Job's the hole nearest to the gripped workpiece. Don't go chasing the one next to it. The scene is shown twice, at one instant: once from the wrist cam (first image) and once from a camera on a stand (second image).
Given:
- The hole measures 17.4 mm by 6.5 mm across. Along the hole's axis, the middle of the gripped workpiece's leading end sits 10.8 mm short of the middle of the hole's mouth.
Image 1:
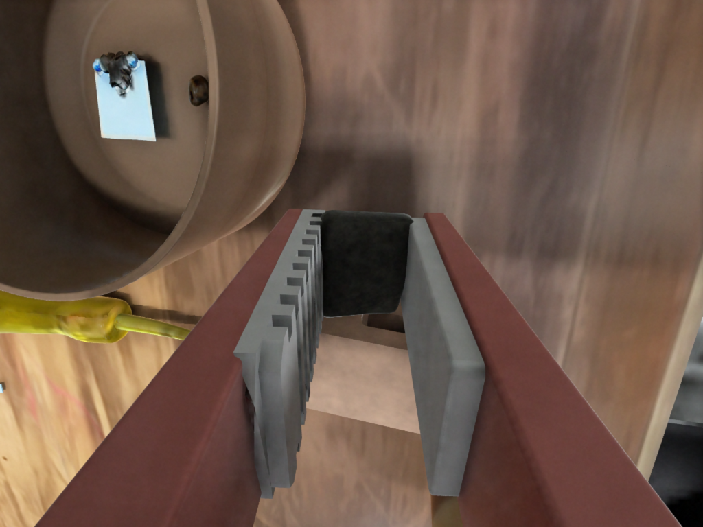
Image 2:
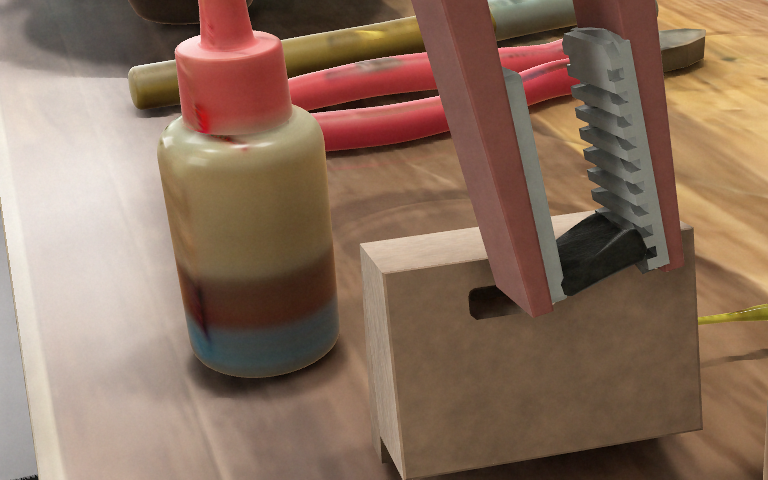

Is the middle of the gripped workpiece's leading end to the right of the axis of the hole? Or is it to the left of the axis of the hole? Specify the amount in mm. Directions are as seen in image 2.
right, 6.9 mm
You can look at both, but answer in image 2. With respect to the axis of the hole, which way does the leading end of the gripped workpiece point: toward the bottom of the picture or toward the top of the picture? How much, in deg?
down, 1.1°
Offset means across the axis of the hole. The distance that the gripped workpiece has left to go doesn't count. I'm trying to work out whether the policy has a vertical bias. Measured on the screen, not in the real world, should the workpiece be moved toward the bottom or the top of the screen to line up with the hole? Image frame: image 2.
Bottom
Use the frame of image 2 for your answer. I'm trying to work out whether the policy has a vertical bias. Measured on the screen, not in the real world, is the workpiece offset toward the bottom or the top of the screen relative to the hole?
Top
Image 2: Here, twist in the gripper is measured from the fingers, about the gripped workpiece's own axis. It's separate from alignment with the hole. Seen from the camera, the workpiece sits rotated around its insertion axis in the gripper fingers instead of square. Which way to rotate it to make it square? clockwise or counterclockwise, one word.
clockwise
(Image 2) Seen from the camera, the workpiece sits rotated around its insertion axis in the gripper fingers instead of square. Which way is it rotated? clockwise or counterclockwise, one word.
counterclockwise
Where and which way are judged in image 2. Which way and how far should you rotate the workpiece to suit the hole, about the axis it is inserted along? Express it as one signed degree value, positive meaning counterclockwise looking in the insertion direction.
-19.9°
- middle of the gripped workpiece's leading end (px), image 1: (358, 311)
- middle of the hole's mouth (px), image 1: (397, 323)
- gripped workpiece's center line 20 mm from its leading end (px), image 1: (370, 221)
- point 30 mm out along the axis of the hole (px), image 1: (418, 206)
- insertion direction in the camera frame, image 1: [-0.08, 0.86, 0.51]
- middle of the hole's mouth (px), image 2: (512, 298)
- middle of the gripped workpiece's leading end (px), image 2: (565, 242)
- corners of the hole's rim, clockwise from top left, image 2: (467, 289), (553, 276), (555, 307), (470, 321)
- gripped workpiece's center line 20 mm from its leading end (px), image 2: (600, 265)
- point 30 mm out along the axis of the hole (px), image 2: (560, 343)
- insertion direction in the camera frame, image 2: [-0.19, -0.21, 0.96]
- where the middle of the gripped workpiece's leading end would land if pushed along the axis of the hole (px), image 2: (548, 230)
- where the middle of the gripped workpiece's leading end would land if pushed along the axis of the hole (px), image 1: (353, 351)
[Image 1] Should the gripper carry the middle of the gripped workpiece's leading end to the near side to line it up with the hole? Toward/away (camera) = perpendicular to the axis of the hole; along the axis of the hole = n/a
no
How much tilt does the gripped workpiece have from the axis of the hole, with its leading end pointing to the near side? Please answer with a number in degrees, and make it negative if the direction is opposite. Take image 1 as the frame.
-1.2
